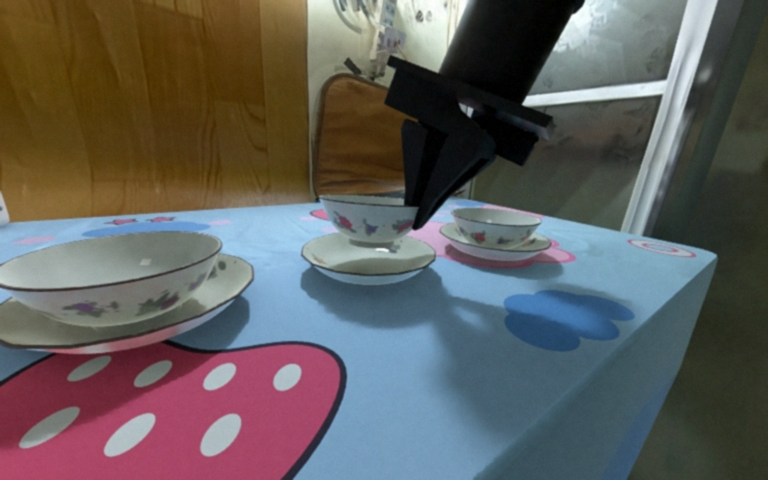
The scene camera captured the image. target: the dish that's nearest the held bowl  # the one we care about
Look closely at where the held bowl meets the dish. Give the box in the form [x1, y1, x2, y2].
[250, 100, 480, 330]
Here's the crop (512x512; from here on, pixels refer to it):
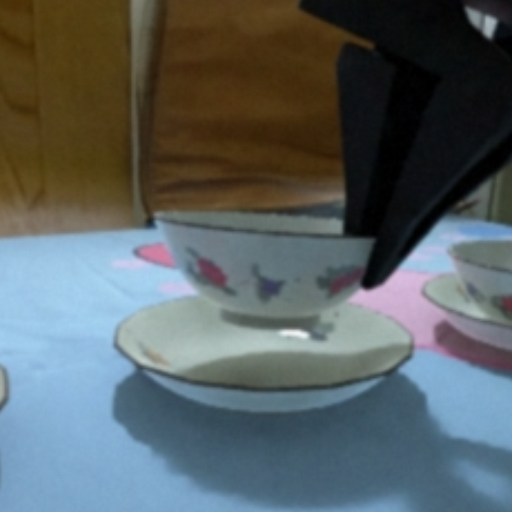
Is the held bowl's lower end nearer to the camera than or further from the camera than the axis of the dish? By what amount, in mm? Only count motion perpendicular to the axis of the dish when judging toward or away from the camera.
Unclear from this view: somewhere between 8.0 mm nearer and 5.0 mm further. A closer look or another angle would help.
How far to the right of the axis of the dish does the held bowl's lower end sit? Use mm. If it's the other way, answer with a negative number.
1.4
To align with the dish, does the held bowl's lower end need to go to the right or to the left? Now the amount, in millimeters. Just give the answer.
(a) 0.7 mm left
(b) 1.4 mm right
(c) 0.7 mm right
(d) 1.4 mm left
d
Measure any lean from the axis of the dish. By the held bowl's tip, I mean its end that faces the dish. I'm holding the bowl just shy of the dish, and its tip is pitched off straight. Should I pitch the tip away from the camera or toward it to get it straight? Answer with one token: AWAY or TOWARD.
AWAY
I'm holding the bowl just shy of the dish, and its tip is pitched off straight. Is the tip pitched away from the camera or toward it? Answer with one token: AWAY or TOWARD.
TOWARD
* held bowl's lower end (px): (270, 318)
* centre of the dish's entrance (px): (266, 329)
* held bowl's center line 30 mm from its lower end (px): (275, 240)
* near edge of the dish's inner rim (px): (263, 386)
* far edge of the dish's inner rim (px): (267, 292)
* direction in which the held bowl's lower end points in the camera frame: [-0.07, 0.98, 0.21]
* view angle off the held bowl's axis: 77.4°
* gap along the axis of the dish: 5.4 mm
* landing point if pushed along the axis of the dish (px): (269, 331)
